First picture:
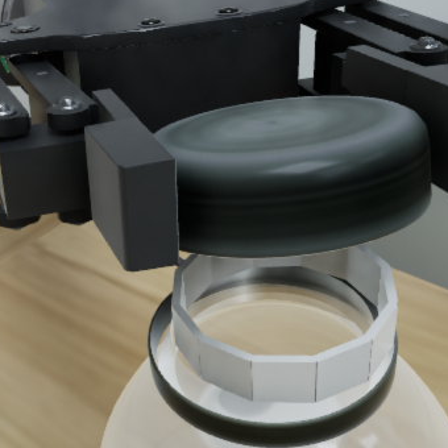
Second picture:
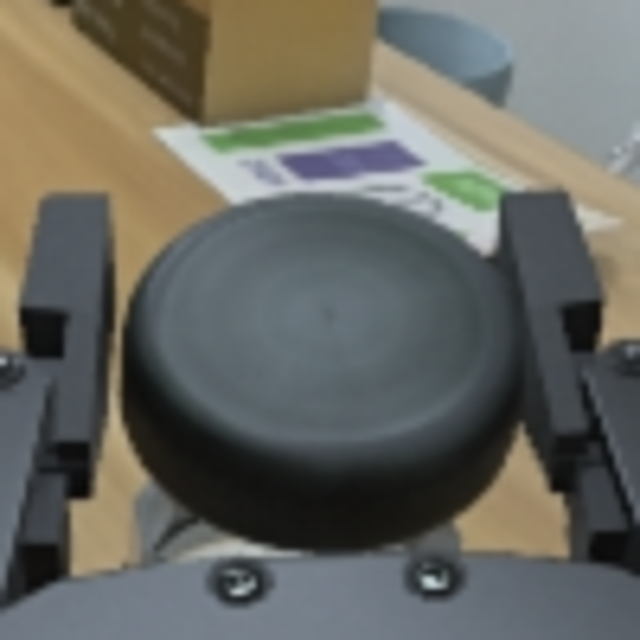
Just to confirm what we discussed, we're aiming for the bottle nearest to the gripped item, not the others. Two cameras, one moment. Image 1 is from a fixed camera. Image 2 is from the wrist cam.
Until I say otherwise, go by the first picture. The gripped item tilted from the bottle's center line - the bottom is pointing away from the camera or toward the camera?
toward
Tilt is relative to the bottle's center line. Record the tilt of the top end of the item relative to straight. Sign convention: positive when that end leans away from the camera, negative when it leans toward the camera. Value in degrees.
17°
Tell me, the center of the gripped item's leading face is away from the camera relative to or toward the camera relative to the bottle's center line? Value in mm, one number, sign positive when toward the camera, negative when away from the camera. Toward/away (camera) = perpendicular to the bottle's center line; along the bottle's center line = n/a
0.6
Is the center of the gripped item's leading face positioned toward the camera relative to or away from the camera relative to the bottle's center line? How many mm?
0.6 mm toward
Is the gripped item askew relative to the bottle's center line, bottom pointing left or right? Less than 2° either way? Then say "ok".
right
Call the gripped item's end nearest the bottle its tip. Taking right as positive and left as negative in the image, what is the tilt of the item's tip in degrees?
4°
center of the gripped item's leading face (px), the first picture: (277, 207)
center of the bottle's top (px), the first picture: (278, 286)
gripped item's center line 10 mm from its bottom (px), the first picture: (273, 142)
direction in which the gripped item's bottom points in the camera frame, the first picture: [0.18, 0.92, 0.35]
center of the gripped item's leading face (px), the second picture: (319, 398)
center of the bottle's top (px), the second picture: (298, 522)
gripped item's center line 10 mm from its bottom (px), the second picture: (326, 333)
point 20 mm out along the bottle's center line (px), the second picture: (320, 369)
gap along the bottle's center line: 16.2 mm
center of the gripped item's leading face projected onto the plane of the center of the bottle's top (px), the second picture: (301, 520)
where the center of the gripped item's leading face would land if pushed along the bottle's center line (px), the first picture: (278, 288)
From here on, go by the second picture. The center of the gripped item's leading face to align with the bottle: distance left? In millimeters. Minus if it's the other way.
0.3
